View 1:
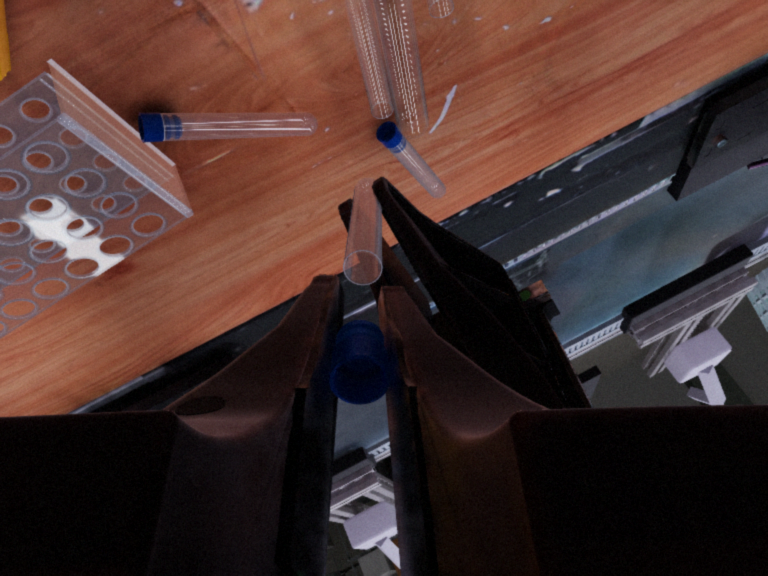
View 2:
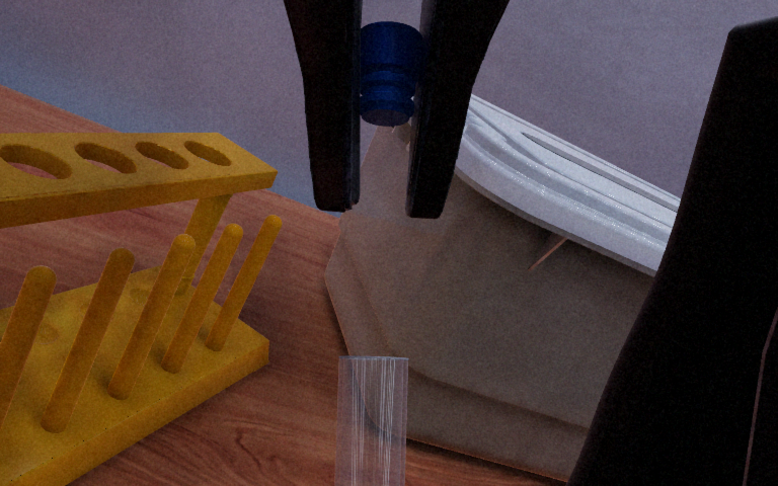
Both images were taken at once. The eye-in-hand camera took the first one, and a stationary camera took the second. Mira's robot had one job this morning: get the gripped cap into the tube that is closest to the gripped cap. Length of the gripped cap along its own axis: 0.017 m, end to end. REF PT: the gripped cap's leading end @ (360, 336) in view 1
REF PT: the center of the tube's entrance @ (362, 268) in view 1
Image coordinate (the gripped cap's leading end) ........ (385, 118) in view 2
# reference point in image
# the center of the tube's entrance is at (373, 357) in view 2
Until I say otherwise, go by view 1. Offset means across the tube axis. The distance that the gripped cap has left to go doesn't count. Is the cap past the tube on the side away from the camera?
No
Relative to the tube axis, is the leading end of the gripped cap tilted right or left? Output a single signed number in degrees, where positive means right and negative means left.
-2
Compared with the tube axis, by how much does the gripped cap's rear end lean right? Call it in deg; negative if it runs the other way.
2
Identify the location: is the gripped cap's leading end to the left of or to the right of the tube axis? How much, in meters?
Right, 0.0005 m
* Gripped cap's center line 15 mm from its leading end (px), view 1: (359, 375)
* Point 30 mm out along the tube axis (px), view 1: (359, 319)
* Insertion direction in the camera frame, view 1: [0.00, -0.48, 0.88]
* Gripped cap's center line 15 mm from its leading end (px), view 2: (389, 45)
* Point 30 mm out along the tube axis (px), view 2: (379, 189)
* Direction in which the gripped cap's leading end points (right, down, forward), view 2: [-0.05, 0.98, -0.19]
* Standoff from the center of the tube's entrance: 0.0455 m
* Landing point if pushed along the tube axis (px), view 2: (377, 358)
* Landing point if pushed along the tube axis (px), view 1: (365, 253)
